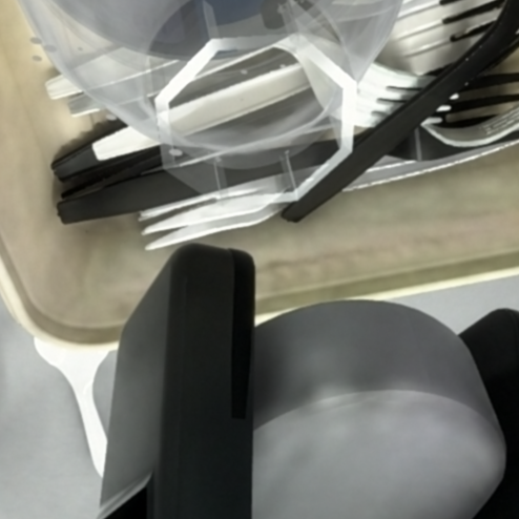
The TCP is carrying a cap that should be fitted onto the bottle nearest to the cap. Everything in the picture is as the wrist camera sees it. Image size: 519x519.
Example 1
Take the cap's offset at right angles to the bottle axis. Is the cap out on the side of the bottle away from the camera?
Yes
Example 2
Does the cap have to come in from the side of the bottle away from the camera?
Yes
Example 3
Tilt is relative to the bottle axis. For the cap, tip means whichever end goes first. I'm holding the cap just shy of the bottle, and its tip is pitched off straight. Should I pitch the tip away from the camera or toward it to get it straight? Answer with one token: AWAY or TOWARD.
TOWARD
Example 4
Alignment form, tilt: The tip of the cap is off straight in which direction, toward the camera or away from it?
The tip is off straight by 3° away from the camera.
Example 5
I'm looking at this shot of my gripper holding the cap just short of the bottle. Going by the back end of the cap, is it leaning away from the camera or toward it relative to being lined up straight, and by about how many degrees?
Toward the camera, 3°
